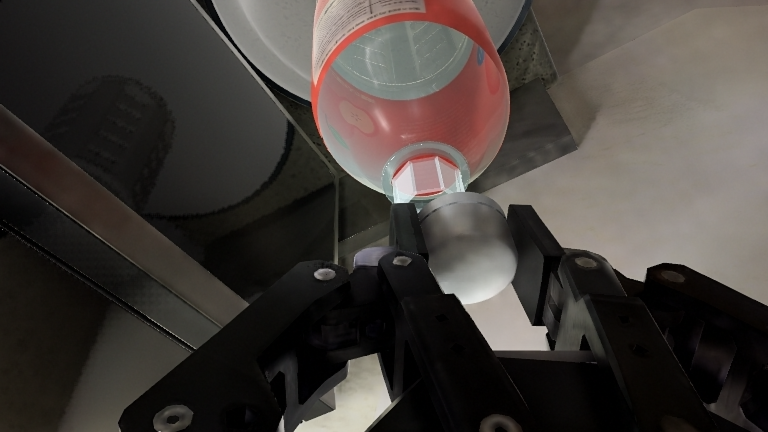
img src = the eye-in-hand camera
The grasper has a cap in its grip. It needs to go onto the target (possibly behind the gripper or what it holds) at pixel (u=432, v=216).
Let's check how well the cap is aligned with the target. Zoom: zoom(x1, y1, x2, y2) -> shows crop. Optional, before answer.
zoom(380, 100, 590, 310)
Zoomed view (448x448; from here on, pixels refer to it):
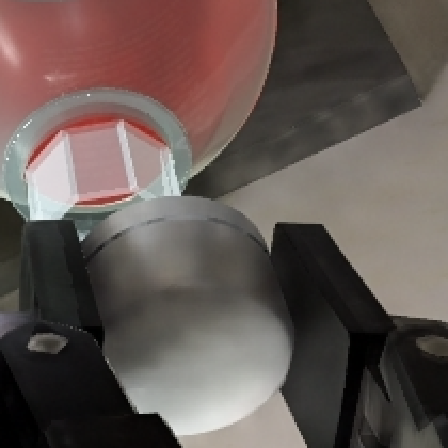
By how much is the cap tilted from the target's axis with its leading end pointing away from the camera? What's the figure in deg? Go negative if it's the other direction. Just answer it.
3.5
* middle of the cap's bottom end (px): (167, 276)
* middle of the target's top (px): (111, 248)
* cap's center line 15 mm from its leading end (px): (183, 342)
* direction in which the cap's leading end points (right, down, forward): [-0.04, -0.62, 0.78]
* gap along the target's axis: 7.0 mm
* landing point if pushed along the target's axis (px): (160, 245)
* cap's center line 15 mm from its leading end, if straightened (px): (183, 347)
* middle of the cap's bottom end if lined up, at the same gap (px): (116, 279)
